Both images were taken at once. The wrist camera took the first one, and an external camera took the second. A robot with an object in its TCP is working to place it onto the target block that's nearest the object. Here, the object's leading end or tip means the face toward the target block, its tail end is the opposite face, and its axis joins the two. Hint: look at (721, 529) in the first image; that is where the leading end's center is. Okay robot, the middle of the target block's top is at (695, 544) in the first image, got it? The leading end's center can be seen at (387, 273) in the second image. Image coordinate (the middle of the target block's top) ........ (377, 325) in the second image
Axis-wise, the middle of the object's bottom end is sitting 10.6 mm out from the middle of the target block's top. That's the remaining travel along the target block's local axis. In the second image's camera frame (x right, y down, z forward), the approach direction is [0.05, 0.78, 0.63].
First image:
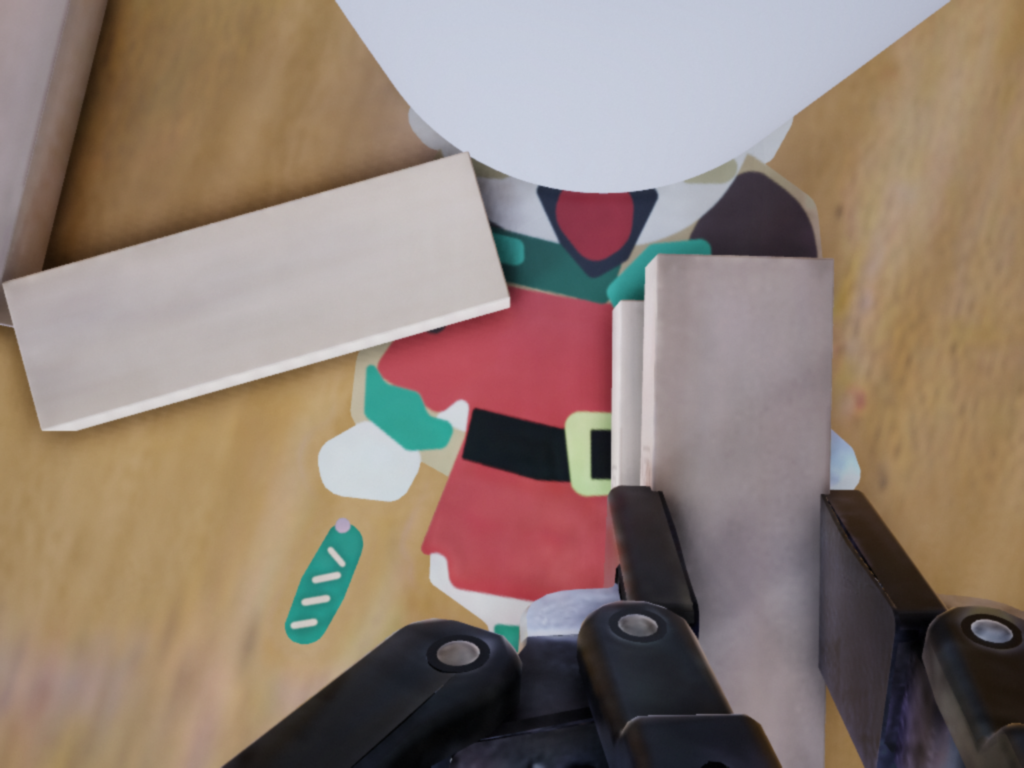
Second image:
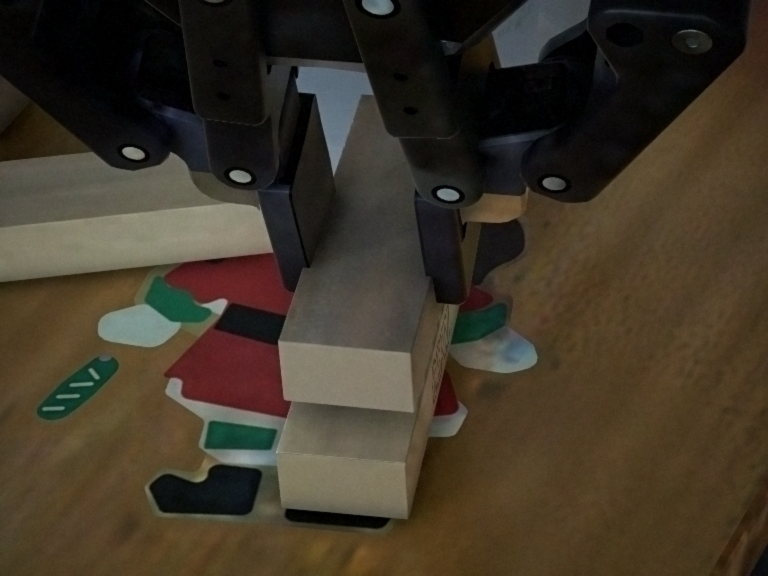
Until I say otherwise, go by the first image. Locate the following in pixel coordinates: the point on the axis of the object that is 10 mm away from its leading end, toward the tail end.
(734, 536)
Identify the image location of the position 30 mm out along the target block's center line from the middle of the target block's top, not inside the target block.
(731, 565)
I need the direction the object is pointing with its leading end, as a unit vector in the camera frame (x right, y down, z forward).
[0.00, 0.02, 1.00]
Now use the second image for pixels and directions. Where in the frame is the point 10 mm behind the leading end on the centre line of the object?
(385, 232)
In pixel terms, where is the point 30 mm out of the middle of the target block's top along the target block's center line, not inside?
(369, 201)
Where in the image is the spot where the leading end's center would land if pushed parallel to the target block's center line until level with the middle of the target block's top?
(390, 315)
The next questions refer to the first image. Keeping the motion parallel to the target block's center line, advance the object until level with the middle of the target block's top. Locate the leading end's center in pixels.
(709, 523)
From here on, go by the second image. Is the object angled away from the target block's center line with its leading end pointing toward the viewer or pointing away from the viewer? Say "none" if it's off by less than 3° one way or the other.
none
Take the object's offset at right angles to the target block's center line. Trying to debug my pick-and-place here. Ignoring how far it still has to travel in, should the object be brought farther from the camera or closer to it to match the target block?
Closer
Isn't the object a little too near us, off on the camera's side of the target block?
No
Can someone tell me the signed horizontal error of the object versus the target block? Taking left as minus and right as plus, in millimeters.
+2.7 mm
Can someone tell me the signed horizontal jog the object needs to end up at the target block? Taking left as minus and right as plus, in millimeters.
-2.7 mm
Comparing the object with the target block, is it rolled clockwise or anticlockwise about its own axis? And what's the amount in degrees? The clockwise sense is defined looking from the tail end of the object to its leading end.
1° clockwise
